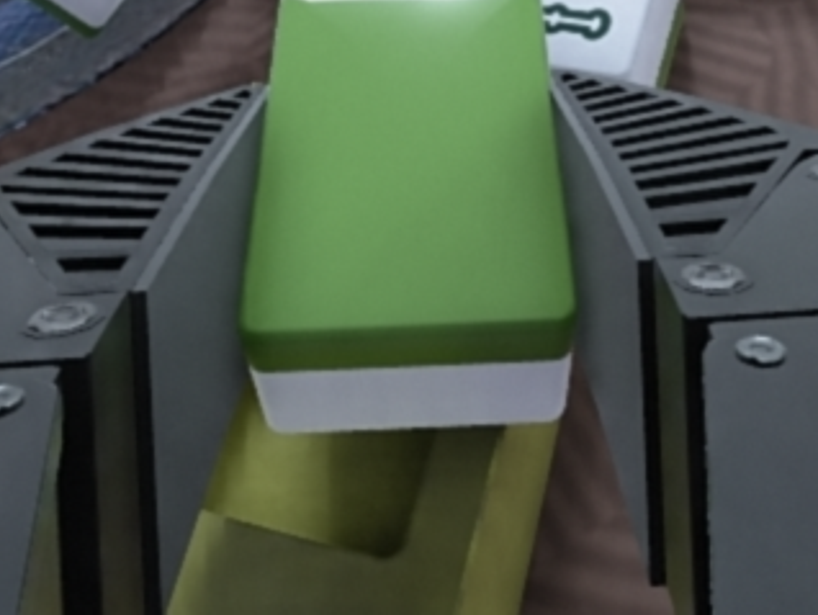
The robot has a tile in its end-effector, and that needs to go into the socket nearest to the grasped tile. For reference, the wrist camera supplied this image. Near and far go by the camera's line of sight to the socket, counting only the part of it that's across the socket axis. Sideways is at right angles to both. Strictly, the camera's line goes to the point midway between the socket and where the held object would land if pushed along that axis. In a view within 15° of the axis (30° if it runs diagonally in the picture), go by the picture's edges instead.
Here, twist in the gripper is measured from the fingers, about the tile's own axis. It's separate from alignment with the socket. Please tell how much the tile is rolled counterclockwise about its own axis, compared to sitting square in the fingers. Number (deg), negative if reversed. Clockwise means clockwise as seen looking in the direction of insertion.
-1
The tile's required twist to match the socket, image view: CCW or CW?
CW
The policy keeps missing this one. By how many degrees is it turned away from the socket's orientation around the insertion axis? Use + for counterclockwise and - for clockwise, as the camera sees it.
18°
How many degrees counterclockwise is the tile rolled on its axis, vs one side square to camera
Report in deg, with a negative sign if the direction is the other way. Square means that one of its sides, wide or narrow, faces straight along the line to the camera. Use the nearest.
-4
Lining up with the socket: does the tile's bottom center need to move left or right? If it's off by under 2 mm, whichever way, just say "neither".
left
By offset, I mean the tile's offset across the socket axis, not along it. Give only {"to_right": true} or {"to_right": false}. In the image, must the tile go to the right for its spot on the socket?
{"to_right": false}
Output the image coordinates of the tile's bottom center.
[417, 240]
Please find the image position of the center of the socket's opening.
[335, 323]
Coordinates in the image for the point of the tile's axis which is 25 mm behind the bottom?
[409, 130]
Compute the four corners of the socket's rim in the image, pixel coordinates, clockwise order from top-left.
[290, 149], [508, 179], [398, 563], [133, 491]
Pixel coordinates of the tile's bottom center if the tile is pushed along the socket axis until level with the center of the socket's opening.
[429, 266]
